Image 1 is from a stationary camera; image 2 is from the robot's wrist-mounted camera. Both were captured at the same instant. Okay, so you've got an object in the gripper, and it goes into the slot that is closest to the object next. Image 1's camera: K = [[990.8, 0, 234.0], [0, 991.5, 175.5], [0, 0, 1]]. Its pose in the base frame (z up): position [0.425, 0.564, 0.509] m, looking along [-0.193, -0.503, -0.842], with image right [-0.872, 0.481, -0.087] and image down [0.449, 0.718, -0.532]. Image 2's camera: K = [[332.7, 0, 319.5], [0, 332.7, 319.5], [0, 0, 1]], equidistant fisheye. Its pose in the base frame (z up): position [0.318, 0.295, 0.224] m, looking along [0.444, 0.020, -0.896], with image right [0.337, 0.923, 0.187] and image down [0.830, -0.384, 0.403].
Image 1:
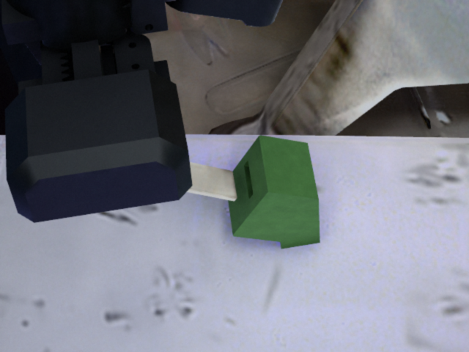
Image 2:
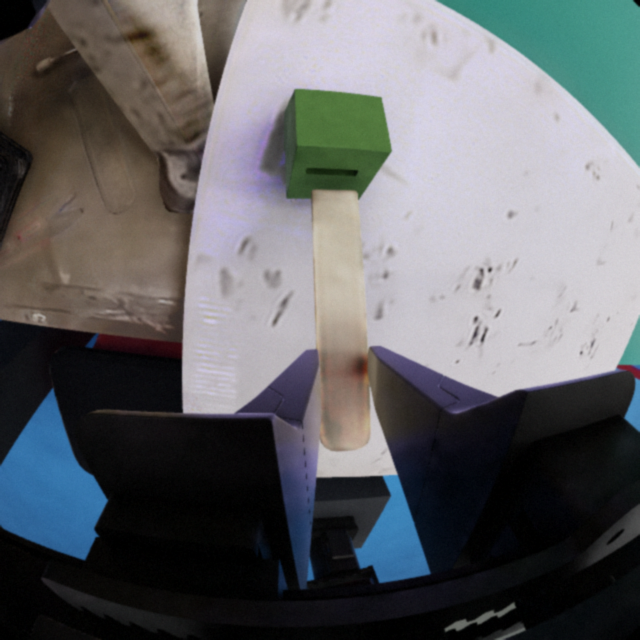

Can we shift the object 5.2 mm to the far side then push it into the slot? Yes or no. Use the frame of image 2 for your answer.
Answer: No. That move goes the wrong way. Swing the object's tail end 3° to the far side, pivoting on its leading end. Roll it 5° clockwise, as seen from its tail end. Move the object 5.2 mm to the near side. Then slide it straight in.
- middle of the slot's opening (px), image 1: [248, 179]
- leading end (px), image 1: [234, 186]
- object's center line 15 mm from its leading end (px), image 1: [206, 180]
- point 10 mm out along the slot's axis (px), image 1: [230, 176]
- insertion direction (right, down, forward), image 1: [0.91, 0.13, 0.40]
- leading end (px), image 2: [334, 190]
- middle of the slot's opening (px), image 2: [331, 171]
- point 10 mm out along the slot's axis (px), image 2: [333, 194]
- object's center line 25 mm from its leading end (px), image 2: [337, 250]
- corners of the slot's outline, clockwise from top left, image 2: [306, 167], [358, 170], [355, 176], [304, 174]
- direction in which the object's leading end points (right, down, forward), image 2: [-0.04, -0.99, 0.14]
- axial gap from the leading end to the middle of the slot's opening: 5.7 mm
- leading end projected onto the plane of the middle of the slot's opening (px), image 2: [333, 178]
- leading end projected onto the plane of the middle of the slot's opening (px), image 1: [244, 187]
